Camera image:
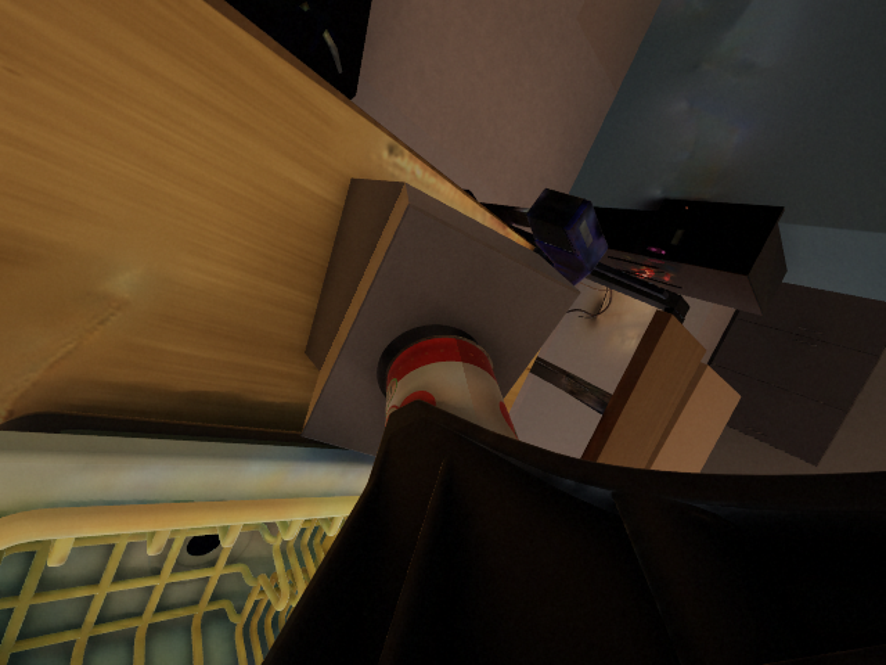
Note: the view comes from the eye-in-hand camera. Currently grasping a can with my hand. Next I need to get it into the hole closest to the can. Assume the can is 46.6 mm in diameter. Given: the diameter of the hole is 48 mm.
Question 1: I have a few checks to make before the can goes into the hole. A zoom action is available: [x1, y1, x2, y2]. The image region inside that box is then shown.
[320, 230, 540, 450]
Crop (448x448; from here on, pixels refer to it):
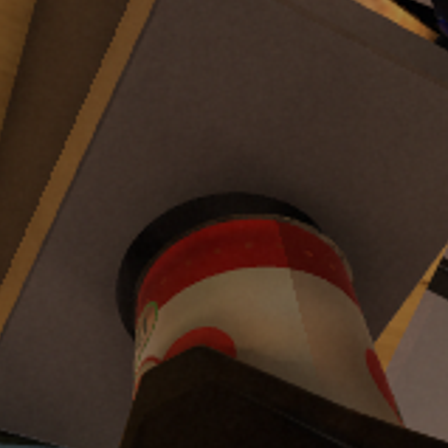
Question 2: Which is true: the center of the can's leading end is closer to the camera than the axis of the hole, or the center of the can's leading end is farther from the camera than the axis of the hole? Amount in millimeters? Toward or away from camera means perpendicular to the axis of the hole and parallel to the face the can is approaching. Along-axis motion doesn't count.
farther, 0.6 mm
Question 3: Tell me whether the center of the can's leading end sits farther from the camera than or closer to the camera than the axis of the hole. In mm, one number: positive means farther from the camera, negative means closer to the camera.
0.6
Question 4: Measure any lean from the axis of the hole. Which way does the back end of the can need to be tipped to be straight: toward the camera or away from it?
The back end needs to be tipped toward the camera.
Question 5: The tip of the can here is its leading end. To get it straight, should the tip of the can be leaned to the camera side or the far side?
Lean it 4.1° to the far side.
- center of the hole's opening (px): (230, 292)
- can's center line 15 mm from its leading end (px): (253, 358)
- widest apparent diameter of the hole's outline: 226 px
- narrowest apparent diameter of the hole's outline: 184 px
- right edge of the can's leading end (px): (355, 288)
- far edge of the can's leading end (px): (257, 384)
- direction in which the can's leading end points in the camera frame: [-0.12, -0.54, 0.83]
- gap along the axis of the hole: 5.2 mm
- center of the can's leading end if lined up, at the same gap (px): (232, 306)
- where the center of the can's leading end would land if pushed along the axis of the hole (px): (242, 292)
